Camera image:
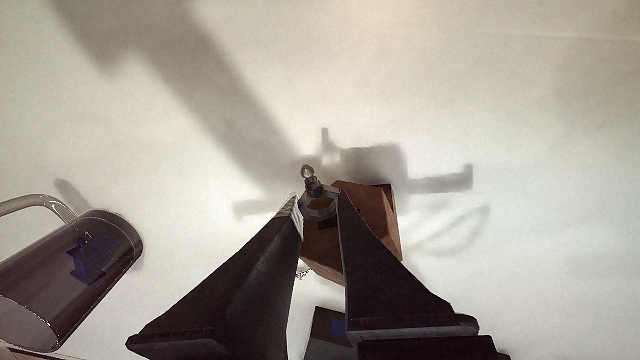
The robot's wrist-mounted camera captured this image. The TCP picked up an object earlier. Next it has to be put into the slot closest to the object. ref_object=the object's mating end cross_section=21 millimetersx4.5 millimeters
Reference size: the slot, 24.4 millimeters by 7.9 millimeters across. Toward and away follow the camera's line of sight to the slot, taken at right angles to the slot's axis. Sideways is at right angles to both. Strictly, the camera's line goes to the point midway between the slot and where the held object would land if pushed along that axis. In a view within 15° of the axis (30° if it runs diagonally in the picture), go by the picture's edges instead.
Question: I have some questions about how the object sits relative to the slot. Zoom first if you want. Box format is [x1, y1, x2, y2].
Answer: [250, 140, 390, 280]
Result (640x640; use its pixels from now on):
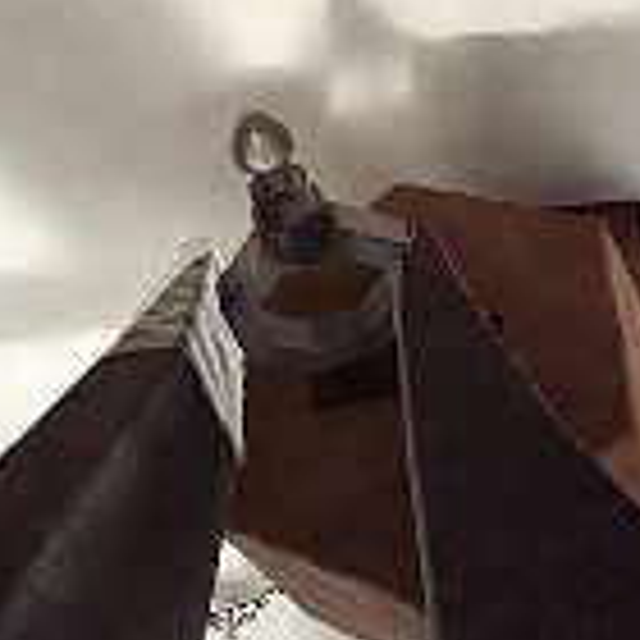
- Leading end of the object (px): x=345, y=347
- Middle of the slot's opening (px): x=404, y=364
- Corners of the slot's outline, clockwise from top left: x=310, y=359, x=502, y=312, x=507, y=369, x=308, y=415
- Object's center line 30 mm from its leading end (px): x=271, y=168
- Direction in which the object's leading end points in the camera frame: [0.26, 0.67, 0.70]
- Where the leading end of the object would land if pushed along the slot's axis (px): x=370, y=380
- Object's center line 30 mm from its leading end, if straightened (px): x=222, y=183

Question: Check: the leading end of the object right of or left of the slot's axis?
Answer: Left

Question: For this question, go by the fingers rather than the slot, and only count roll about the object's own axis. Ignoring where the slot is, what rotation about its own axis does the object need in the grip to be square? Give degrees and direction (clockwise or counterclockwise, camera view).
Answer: 13° clockwise

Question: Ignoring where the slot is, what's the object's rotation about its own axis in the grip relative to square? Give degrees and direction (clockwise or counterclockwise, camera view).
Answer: 13° counterclockwise

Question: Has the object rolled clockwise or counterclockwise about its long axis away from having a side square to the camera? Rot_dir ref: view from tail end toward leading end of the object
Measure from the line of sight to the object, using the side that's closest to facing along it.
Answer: Clockwise

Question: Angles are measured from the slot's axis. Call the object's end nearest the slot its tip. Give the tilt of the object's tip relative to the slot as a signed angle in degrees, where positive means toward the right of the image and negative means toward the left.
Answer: -9°

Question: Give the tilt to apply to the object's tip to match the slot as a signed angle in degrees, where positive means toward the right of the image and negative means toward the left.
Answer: +9°

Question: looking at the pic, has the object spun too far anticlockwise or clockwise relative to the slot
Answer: anticlockwise

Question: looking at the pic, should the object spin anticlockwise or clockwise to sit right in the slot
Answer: clockwise
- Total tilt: 10°
